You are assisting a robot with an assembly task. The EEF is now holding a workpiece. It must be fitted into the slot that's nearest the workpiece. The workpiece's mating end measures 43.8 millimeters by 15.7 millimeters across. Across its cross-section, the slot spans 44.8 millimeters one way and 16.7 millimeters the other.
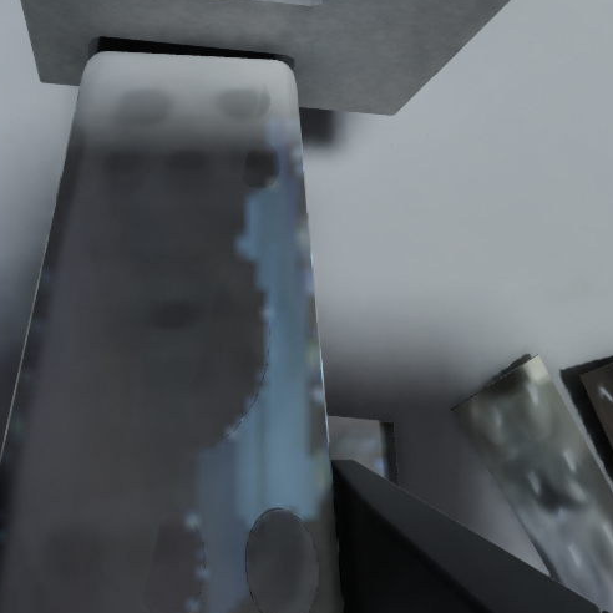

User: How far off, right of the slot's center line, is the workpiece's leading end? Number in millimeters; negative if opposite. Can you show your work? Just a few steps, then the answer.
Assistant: Leading end at (190, 68), slot at (190, 65)
Gap along the axis ≈ 2.0 mm
Pushed straight in, it lands at (191, 60)
Its miss has a component of 0.1 px right
Scale that way ≈ 4.57 px/mm
Offset = 0.1 / 4.57 = 0.0 mm
=> 0.0
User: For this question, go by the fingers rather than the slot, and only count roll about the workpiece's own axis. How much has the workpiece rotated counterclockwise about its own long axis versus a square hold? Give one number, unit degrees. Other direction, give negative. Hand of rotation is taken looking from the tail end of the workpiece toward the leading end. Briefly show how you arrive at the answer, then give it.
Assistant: Across its leading end, its midline runs from (96, 63) to (284, 73)
Square in the fingers, that would run from (95, 59) to (282, 77)
So it's rolled about 5° counterclockwise
=> 5
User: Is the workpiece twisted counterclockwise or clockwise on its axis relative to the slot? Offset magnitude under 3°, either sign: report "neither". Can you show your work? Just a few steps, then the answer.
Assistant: Across its leading end, its midline runs from (96, 63) to (284, 73)
Matched to the slot, that would run from (95, 58) to (282, 77)
So it's rolled about 6° counterclockwise
=> counterclockwise
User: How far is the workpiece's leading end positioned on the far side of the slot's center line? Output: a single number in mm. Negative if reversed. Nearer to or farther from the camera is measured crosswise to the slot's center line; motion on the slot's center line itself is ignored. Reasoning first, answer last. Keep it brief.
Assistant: Leading end at (190, 68), slot at (190, 65)
Gap along the axis ≈ 2.0 mm
Pushed straight in, it lands at (191, 60)
Its miss has a component of 5.4 px closer to the camera
Scale that way ≈ 2.35 px/mm
Offset = 5.4 / 2.35 = 2.3 mm
=> -2.3
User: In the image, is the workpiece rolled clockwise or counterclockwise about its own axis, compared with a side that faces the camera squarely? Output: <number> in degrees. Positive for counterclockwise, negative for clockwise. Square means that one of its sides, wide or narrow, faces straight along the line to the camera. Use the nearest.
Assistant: 1
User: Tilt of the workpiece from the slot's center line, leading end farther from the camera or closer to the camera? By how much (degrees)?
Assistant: farther, 1°
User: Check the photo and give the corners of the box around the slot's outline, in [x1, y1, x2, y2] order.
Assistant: [86, 34, 299, 92]
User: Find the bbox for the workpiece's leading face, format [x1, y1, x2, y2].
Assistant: [91, 45, 289, 88]
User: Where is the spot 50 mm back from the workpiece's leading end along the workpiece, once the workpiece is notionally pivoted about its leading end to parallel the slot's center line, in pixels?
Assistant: (173, 354)
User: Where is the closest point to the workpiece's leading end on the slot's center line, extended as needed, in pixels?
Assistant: (190, 73)
